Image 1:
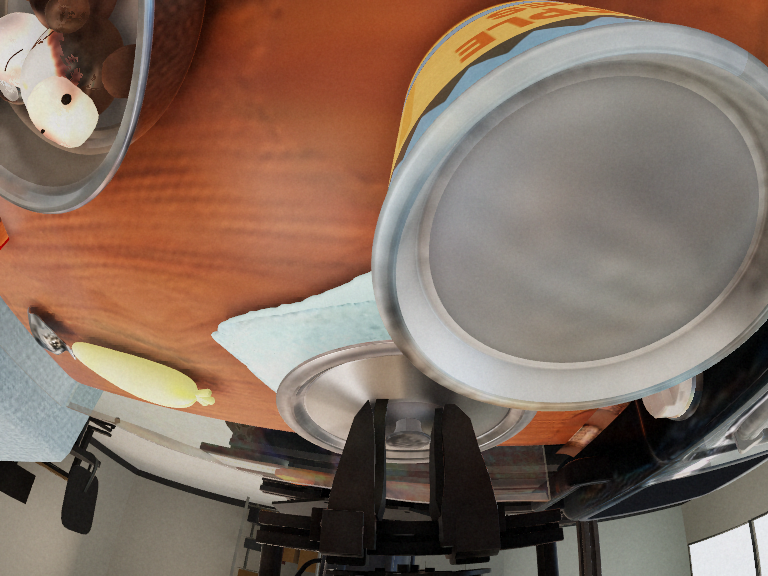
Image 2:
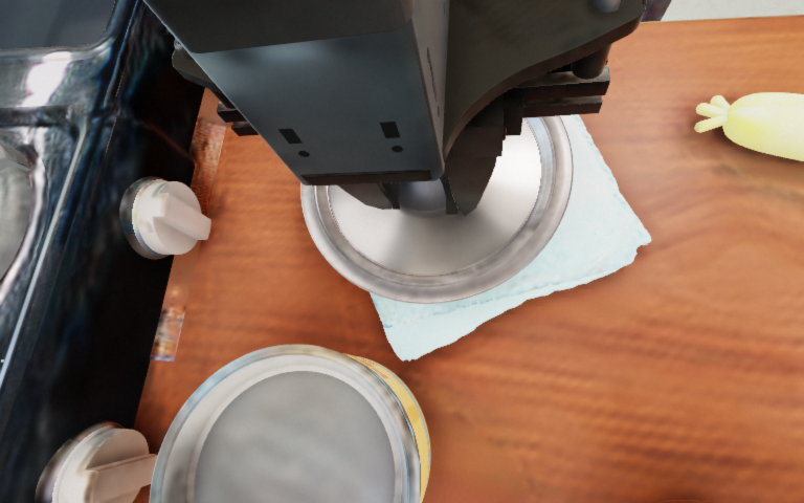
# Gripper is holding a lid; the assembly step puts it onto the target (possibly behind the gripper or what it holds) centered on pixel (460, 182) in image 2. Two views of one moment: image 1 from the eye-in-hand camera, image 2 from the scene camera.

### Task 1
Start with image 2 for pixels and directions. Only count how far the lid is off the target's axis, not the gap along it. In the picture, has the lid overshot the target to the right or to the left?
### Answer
It has overshot to the left.
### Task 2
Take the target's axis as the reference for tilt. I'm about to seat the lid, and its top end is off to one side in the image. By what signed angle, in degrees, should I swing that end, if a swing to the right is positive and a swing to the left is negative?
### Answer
3°
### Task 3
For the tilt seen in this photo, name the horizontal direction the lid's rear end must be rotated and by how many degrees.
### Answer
Right, 3°
